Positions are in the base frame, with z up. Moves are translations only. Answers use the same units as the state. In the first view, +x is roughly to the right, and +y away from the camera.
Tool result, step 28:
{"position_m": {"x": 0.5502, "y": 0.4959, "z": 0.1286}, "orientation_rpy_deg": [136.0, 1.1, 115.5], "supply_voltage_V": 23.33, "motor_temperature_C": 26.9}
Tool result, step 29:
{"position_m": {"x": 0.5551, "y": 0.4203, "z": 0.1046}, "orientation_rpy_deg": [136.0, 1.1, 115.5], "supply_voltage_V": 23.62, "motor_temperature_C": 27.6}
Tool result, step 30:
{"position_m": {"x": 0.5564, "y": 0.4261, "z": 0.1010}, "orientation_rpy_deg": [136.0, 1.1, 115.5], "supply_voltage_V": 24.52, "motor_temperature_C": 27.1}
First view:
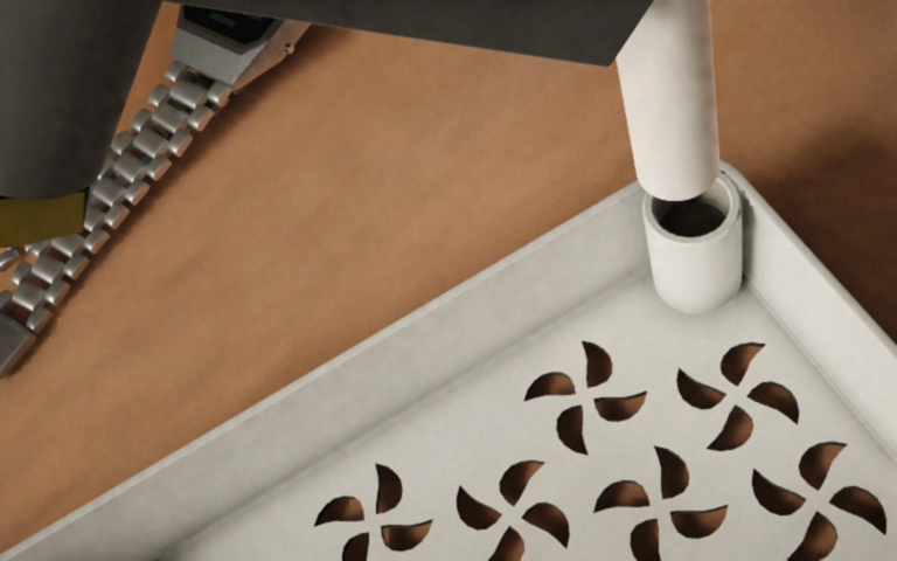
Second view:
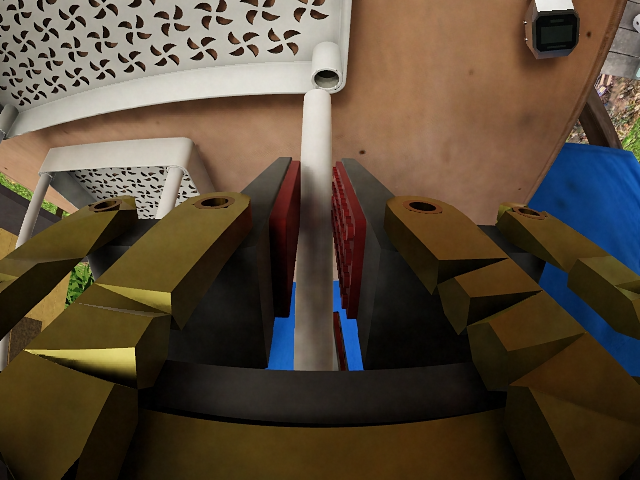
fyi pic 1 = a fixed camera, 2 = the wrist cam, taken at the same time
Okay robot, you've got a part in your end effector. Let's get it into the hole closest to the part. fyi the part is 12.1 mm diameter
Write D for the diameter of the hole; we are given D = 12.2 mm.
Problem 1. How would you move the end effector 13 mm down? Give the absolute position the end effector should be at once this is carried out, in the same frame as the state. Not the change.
{"x": 0.5564, "y": 0.4261, "z": 0.0880}
